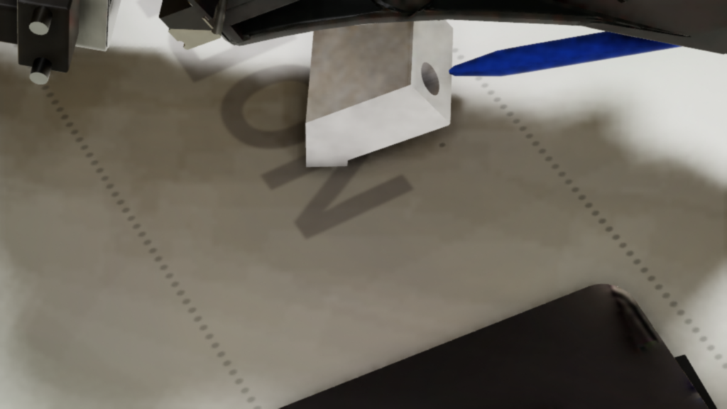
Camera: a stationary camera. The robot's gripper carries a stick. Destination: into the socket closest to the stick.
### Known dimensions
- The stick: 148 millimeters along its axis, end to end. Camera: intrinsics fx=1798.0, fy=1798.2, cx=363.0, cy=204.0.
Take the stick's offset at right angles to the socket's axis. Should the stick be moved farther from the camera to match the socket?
No
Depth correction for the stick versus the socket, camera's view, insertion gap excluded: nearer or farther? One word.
nearer
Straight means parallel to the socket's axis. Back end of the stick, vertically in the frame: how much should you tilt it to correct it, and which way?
10°, up
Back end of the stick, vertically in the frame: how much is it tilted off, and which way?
10°, down
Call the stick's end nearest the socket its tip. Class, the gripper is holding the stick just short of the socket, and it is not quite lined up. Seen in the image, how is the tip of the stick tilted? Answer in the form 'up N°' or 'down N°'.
up 10°
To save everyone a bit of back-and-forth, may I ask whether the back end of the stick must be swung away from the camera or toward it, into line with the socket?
Toward
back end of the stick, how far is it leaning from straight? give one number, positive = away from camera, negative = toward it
+8°
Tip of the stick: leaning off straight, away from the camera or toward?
Toward
